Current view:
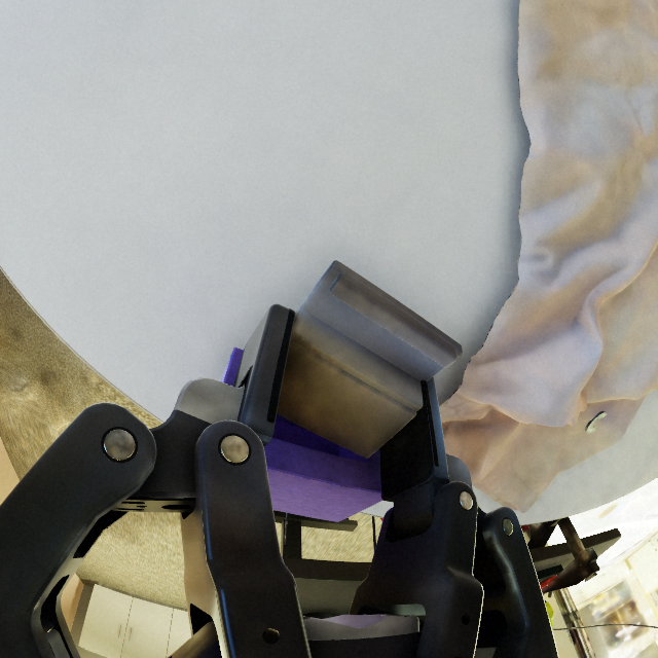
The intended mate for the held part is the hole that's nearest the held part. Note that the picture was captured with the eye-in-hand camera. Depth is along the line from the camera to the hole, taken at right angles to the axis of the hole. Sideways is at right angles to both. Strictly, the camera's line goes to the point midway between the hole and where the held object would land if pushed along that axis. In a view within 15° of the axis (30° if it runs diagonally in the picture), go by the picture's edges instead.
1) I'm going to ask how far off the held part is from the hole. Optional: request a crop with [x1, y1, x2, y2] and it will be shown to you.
[170, 270, 440, 540]
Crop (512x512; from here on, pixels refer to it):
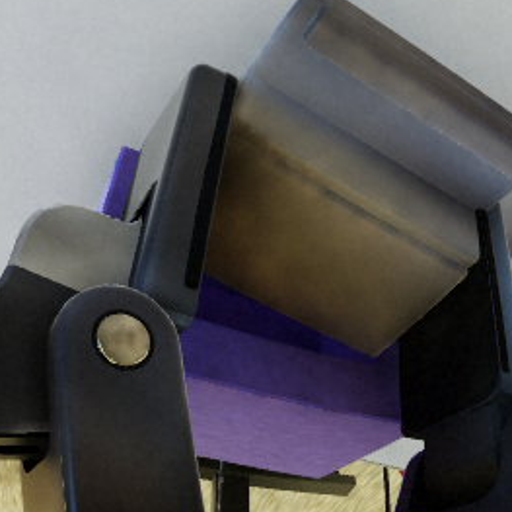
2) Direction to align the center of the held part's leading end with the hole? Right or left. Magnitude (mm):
right, 2.1 mm
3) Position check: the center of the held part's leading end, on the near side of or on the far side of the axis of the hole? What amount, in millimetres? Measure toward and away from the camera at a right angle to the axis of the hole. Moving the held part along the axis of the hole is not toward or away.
far side, 0.2 mm
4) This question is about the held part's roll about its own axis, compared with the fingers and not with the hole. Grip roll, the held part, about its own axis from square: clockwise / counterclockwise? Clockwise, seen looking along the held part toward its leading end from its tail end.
clockwise
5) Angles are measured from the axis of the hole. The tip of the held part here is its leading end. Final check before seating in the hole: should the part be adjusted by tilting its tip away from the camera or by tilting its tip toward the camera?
It should be adjusted by tilting its tip 2° toward the camera.
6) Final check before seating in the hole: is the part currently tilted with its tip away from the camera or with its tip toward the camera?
It is tilted with its tip 2° away from the camera.
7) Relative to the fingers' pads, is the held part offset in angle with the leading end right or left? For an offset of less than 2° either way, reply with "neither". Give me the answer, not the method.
neither
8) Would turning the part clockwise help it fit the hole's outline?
No.
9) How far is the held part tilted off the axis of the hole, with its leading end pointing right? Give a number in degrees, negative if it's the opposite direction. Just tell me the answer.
-5
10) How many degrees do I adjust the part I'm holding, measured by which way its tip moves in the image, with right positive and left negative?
5°
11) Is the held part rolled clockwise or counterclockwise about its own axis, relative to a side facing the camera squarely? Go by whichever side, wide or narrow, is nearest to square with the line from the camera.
counterclockwise
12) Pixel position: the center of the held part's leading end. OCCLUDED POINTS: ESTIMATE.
[277, 259]
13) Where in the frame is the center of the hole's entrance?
[268, 287]
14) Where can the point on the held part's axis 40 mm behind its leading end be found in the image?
[431, 120]
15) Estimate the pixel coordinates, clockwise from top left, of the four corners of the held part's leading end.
[184, 155], [387, 269], [373, 360], [142, 243]
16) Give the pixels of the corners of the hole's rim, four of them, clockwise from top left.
[160, 201], [373, 273], [377, 367], [137, 300]
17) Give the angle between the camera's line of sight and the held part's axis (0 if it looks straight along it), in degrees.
40°
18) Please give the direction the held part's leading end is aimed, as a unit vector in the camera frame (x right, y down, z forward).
[-0.51, 0.59, 0.63]
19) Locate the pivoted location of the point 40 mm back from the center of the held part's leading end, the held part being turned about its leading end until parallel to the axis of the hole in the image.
[415, 98]
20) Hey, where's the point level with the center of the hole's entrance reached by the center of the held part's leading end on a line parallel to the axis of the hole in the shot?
[260, 278]
